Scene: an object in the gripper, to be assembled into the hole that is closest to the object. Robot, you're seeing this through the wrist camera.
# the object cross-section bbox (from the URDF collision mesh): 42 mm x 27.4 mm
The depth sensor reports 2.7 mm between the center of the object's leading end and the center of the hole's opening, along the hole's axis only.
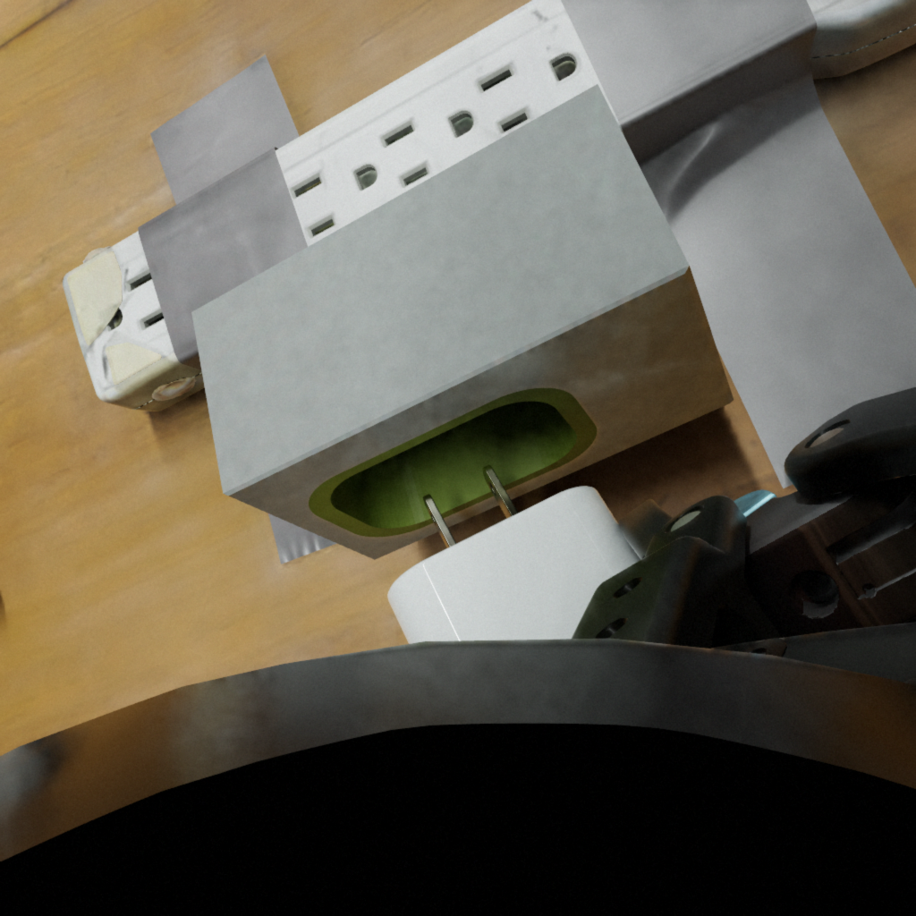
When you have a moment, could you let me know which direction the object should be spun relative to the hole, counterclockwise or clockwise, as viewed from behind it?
Counterclockwise

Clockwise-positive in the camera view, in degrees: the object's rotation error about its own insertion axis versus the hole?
19.2°

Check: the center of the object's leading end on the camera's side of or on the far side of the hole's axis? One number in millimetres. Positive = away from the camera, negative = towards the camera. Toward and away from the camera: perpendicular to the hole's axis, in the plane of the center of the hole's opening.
0

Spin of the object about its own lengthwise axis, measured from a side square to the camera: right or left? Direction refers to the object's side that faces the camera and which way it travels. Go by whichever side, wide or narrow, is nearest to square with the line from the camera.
right

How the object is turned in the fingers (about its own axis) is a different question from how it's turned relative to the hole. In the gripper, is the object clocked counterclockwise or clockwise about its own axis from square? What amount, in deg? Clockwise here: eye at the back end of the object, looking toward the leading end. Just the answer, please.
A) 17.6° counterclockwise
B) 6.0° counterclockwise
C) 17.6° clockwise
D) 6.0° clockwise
C

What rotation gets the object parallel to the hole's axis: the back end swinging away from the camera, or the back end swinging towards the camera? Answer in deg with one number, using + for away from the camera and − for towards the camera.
1.1

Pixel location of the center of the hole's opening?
(455, 470)

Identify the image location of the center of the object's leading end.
(456, 483)

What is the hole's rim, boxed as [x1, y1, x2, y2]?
[332, 401, 576, 527]

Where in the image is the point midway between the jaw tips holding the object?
(553, 635)

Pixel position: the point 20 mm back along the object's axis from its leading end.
(504, 571)

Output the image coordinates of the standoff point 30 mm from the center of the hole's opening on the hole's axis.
(501, 616)

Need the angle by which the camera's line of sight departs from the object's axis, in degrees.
65.2

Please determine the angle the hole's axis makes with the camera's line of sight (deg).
65.0

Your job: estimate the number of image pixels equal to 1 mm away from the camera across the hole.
2.2

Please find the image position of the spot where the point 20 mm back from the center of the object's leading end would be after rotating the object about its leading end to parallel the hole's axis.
(486, 579)

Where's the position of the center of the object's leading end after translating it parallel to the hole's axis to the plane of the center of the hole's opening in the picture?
(452, 471)
